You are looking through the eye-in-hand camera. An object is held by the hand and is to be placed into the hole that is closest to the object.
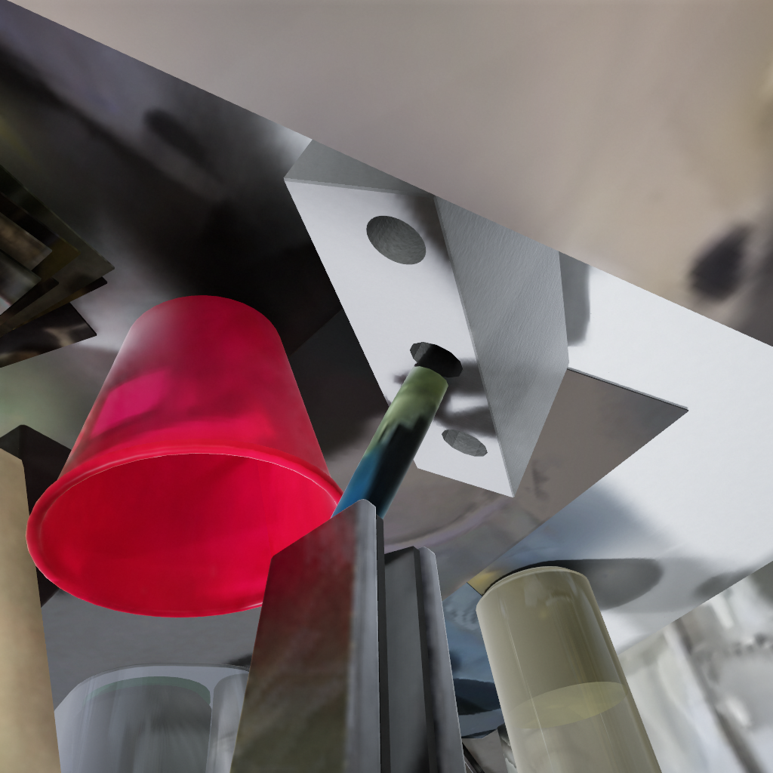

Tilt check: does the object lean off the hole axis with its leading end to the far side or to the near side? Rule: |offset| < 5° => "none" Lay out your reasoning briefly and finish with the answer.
If it were straight, the object would be seen about 62° from end-on
It's seen about 65° from end-on
Its back end leans 65 - 62 = 3° to the far side, so its leading end points to the near side
Answer: none

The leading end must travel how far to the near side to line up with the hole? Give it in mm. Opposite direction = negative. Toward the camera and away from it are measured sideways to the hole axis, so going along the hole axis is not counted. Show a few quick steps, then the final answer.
Leading end at (429, 377), hole at (436, 360)
Gap along the axis ≈ 1.5 mm
Pushed straight in, it lands at (432, 372)
Its miss has a component of 13.3 px to the far side
Scale that way ≈ 2.11 px/mm
Offset = 13.3 / 2.11 = 6.3 mm
Answer: 6.3

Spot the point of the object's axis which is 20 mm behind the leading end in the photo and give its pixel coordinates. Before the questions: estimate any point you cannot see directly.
(392, 450)

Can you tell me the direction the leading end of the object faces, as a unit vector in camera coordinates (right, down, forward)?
[0.44, -0.81, 0.39]
